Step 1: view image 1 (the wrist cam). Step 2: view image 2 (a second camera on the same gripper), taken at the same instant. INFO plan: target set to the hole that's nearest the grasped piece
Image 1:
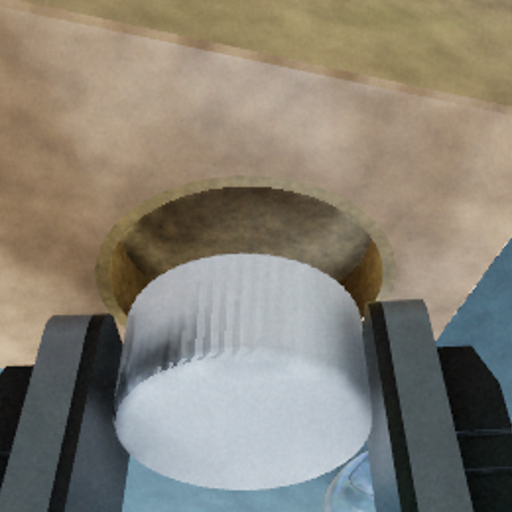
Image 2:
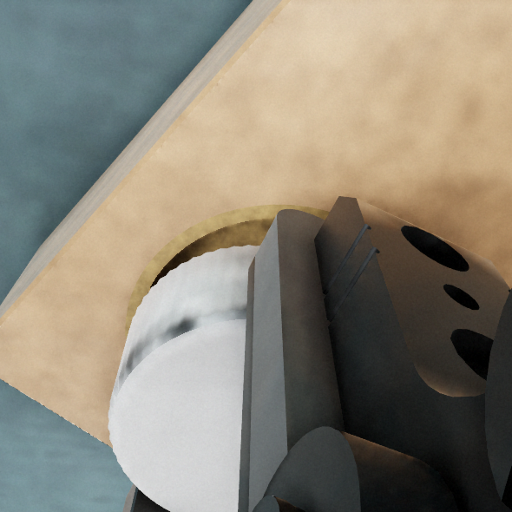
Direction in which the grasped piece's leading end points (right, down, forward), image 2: [-0.04, -0.51, 0.86]
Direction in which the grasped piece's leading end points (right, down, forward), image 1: [-0.02, -0.66, 0.75]
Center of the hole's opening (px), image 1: [247, 284]
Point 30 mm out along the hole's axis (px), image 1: [246, 504]
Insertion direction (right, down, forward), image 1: [-0.03, -0.68, 0.73]
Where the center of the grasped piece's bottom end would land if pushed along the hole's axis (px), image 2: [254, 330]
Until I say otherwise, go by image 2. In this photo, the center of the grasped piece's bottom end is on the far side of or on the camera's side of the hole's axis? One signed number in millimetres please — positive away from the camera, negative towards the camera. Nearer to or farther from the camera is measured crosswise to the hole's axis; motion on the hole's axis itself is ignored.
-2.1
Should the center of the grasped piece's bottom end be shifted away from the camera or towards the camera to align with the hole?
Away
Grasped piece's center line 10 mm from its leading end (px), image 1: [244, 389]
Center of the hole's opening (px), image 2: [276, 343]
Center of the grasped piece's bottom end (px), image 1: [245, 325]
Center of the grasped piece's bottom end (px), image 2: [253, 349]
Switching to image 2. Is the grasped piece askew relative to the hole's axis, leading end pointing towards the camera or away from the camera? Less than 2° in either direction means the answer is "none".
none
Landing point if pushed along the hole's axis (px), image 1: [245, 301]
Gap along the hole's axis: 4.2 mm
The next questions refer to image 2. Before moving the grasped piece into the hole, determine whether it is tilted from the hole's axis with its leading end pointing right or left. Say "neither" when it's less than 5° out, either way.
neither
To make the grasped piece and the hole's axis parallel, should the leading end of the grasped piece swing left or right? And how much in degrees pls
Right, 2°
